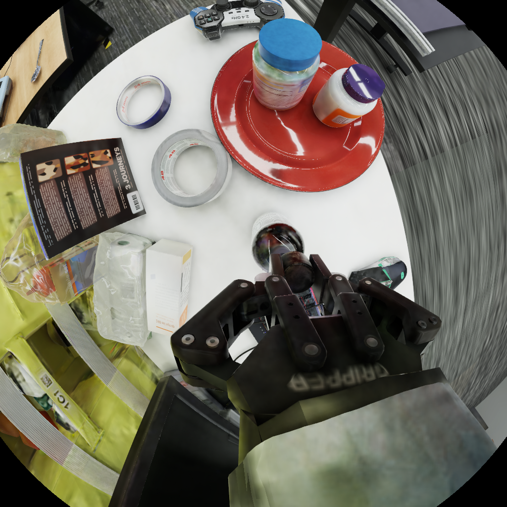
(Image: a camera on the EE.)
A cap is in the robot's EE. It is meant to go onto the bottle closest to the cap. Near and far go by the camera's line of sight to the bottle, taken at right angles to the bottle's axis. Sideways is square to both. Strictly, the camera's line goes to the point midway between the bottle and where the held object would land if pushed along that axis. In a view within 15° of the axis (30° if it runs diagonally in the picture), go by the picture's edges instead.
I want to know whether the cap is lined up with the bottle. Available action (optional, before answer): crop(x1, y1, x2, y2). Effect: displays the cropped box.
crop(240, 230, 340, 330)
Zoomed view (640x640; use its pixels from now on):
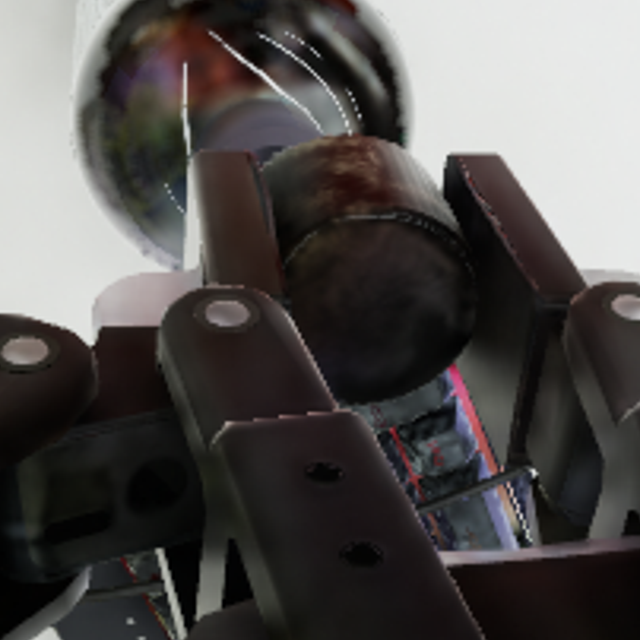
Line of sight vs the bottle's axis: 22 deg
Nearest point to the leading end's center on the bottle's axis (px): [302, 273]
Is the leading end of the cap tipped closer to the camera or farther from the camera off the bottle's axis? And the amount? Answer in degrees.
6 deg closer
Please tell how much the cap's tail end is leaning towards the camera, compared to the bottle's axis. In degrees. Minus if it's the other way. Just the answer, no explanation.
-6
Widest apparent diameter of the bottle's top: 154 px
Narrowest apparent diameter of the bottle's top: 143 px
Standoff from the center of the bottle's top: 26.4 mm
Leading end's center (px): [338, 230]
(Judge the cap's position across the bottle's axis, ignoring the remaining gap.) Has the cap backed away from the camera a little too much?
No
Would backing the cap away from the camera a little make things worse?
No
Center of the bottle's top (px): [275, 200]
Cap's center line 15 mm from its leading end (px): [361, 291]
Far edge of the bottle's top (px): [303, 265]
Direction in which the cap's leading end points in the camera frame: [-0.01, -0.41, 0.91]
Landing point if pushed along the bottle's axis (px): [306, 162]
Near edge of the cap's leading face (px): [301, 140]
